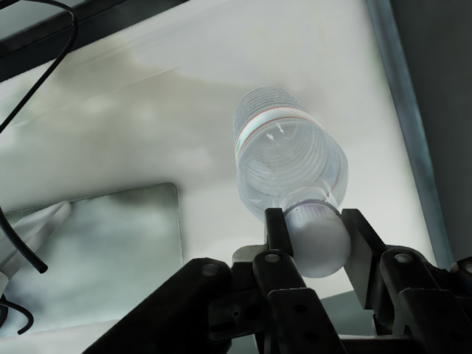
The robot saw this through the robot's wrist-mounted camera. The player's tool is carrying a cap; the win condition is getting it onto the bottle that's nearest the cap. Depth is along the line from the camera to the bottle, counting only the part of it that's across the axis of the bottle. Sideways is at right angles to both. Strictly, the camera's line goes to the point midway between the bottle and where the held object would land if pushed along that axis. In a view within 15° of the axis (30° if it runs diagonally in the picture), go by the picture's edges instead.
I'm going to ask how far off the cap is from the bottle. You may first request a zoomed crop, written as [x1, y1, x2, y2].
[270, 180, 380, 290]
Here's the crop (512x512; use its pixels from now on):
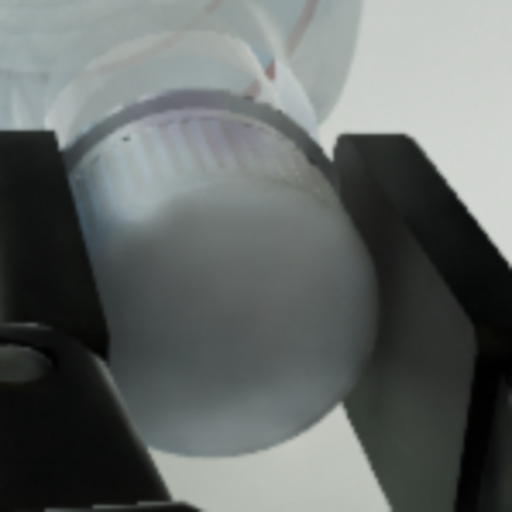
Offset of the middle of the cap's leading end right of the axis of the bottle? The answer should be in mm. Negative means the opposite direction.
-1.8
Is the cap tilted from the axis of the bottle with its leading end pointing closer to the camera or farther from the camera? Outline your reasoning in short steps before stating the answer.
If it were straight, the cap would be seen about 30° from end-on
It's seen about 28° from end-on
Its back end leans 30 - 28 = 2° closer to the camera, so its leading end points farther from the camera
So: Farther
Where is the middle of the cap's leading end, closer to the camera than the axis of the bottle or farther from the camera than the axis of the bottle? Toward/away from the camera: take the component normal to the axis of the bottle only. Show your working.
Leading end at x=186, y=232, bottle at x=177, y=162
Gap along the axis ≈ 15.5 mm
Pushed straight on, it lands at x=154, y=155
Its miss has a component of 15.3 px closer to the camera
Scale that way ≈ 9.56 px/mm
Offset = 15.3 / 9.56 = 1.6 mm
So: Closer
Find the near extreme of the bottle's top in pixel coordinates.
x=135, y=62
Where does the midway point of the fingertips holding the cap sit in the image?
x=182, y=231
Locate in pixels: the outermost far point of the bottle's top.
x=218, y=258
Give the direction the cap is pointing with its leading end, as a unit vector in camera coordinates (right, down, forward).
[-0.01, -0.32, 0.95]
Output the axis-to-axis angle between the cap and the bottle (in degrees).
2
